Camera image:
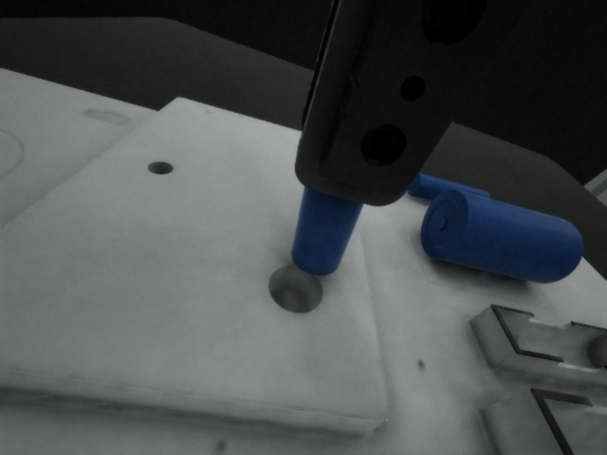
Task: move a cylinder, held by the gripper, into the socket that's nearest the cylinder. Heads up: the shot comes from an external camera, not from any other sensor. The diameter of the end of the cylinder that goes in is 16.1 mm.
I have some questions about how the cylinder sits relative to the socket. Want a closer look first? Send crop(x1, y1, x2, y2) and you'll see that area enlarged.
crop(200, 180, 360, 340)
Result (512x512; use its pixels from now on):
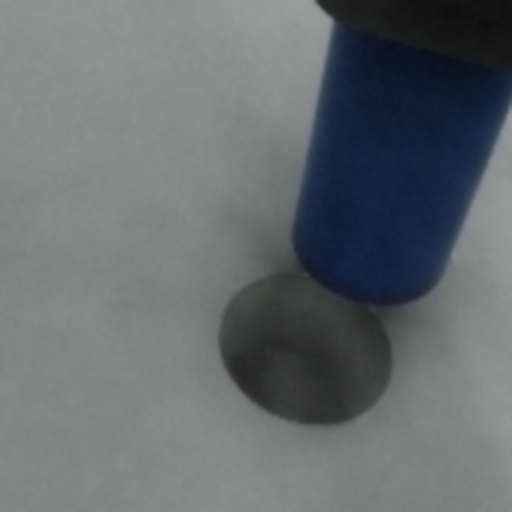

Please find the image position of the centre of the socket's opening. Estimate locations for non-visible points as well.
(307, 343)

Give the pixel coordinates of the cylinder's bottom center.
(369, 244)

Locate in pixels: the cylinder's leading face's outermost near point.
(345, 302)

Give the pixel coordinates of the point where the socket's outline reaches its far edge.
(334, 282)

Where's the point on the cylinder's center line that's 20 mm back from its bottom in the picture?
(413, 90)

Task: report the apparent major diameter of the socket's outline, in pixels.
176 px

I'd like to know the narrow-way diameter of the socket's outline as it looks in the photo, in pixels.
143 px

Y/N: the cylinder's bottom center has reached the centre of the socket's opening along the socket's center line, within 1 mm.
no

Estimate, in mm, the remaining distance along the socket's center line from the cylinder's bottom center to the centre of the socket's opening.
5 mm

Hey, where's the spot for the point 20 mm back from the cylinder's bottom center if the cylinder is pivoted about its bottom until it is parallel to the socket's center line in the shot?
(436, 93)

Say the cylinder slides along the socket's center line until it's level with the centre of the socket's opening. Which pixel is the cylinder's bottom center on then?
(356, 273)

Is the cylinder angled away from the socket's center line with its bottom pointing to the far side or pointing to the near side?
far side

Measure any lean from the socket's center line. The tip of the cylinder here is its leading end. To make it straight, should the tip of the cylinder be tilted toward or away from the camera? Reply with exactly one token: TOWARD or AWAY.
TOWARD

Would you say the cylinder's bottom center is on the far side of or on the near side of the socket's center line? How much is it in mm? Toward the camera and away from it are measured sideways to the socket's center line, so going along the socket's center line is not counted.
far side, 11 mm
